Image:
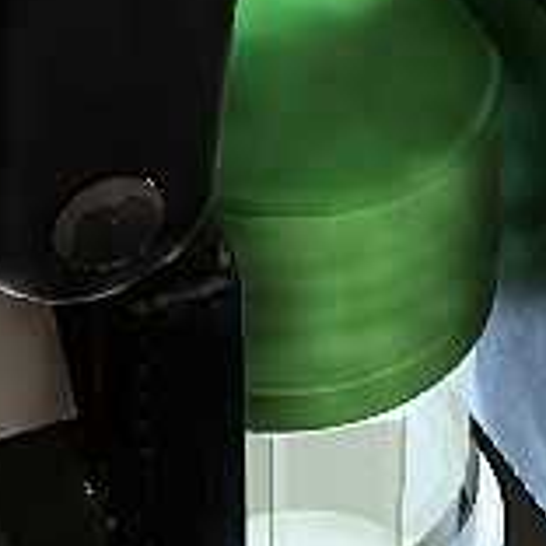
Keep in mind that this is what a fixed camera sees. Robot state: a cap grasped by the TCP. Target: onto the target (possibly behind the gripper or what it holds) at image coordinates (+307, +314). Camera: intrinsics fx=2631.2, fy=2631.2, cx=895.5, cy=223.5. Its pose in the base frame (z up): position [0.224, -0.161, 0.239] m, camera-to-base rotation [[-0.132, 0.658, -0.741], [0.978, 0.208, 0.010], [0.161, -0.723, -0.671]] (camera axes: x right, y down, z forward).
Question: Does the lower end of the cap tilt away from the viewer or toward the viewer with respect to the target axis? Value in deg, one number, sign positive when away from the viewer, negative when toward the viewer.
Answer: 1

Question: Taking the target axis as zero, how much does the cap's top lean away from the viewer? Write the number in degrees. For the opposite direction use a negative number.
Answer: -1

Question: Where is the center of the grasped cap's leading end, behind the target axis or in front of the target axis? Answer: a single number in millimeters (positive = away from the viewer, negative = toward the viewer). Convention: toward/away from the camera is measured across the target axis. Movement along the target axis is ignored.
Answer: -1.6

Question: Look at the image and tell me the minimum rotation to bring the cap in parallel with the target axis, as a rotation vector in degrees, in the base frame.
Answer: [1, -1, 0]

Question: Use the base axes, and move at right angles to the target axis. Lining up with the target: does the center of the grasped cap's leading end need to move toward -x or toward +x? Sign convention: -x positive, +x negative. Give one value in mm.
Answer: 2.0

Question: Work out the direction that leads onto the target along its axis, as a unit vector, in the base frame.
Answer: [0.00, 0.00, -1.00]

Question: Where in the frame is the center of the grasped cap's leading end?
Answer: (278, 272)

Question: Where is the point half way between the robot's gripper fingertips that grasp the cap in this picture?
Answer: (334, 510)

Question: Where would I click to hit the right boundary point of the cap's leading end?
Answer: (496, 274)

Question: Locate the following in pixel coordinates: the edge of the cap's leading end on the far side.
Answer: (280, 126)

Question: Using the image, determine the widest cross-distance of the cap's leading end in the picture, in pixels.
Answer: 443 px

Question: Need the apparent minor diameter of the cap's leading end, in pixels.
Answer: 307 px

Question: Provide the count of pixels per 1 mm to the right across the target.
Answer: 16.6

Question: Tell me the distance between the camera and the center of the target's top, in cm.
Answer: 16.7 cm

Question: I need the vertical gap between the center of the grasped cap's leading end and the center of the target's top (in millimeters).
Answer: 5.2 mm

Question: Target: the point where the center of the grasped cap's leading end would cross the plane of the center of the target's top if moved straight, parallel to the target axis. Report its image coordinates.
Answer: (278, 332)

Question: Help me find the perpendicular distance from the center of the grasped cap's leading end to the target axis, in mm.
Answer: 2.3 mm
